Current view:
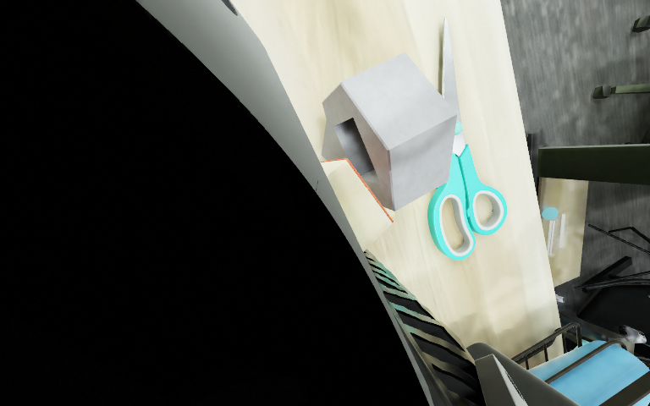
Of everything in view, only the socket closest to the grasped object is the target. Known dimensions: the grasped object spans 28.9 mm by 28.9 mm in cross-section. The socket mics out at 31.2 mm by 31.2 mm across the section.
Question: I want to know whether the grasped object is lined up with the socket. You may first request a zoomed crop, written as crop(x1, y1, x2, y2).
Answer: crop(240, 90, 520, 370)
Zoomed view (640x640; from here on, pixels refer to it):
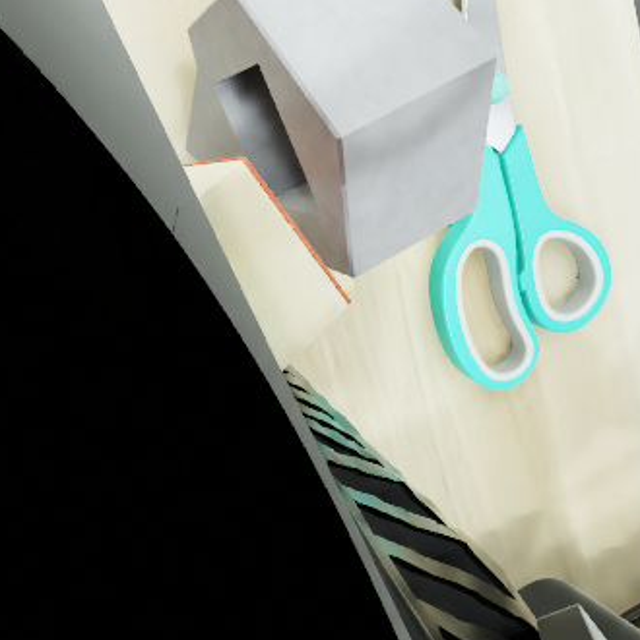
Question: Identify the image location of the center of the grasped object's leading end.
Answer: [260, 226]
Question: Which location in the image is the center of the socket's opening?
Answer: [262, 144]
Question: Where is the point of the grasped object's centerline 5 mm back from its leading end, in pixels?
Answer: [239, 245]
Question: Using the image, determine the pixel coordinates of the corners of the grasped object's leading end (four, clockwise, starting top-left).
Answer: [184, 164], [245, 155], [353, 302], [270, 275]
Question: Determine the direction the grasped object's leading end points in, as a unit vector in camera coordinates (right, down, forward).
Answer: [0.73, -0.66, 0.16]
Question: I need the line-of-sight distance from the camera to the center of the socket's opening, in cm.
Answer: 12.4 cm
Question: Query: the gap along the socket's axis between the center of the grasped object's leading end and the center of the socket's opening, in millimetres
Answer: 14.7 mm
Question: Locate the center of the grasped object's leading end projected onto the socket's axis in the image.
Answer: [202, 175]
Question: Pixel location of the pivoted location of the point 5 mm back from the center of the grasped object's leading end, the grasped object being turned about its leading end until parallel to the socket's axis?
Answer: [235, 240]
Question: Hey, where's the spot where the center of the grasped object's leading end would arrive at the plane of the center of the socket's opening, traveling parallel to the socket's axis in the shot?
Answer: [332, 188]
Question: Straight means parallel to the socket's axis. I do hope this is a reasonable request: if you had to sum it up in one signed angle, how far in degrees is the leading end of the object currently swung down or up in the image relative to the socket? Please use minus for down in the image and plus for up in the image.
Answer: +14°
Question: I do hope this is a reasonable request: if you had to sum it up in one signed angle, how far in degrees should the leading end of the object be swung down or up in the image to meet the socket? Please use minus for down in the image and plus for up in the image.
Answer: -14°
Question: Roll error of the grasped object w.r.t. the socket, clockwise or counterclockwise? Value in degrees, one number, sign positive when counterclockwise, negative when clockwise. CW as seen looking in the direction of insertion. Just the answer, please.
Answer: 0
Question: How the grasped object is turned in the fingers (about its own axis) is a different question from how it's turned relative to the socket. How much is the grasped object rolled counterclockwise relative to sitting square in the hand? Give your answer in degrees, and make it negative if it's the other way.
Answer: 0
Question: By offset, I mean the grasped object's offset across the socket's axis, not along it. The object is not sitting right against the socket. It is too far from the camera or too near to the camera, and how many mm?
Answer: Too near to the camera, by 22.9 mm.
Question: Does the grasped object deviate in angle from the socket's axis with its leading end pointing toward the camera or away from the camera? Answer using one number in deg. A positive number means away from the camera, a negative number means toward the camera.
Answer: +3
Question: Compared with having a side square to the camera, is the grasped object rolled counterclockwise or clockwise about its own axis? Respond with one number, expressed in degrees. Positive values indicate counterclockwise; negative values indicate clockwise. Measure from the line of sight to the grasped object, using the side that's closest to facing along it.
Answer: -20
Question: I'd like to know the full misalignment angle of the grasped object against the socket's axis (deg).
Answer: 14°
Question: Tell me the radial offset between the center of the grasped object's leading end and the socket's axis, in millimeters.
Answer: 26.7 mm
